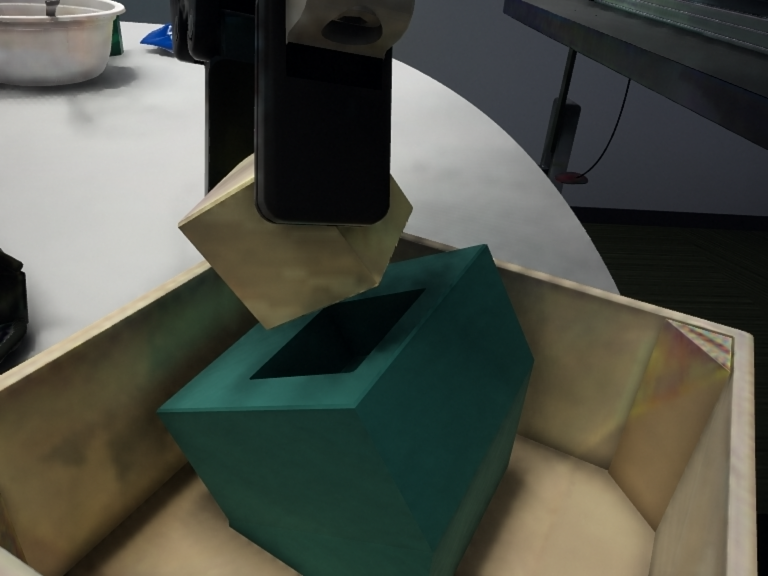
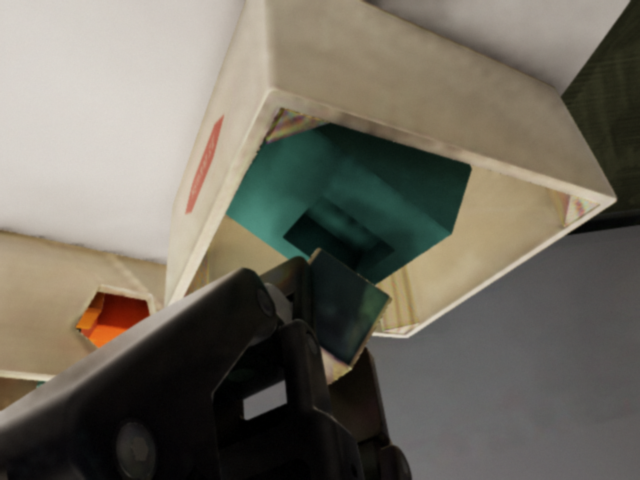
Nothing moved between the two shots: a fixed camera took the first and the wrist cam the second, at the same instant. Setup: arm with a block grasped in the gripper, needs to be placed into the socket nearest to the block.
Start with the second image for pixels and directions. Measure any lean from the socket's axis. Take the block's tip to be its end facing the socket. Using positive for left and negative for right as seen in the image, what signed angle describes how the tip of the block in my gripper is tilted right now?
-7°
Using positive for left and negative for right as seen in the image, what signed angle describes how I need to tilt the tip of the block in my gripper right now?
7°
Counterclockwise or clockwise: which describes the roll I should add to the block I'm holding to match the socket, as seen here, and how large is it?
Clockwise, 11°.
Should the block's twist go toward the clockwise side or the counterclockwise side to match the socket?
clockwise
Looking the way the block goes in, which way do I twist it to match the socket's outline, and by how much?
Clockwise, 11°
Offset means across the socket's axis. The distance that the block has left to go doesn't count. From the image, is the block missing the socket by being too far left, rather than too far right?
No
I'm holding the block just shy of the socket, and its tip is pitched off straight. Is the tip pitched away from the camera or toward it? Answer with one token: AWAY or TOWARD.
TOWARD
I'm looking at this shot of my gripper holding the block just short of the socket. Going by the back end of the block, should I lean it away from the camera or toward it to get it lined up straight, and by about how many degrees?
Toward the camera, 8°
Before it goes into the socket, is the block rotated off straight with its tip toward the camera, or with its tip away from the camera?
It's rotated with its tip toward the camera.
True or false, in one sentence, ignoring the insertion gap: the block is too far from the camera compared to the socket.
True, it is too far from the camera.
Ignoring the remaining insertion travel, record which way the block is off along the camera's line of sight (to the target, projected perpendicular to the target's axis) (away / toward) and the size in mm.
Away, 1.7 mm
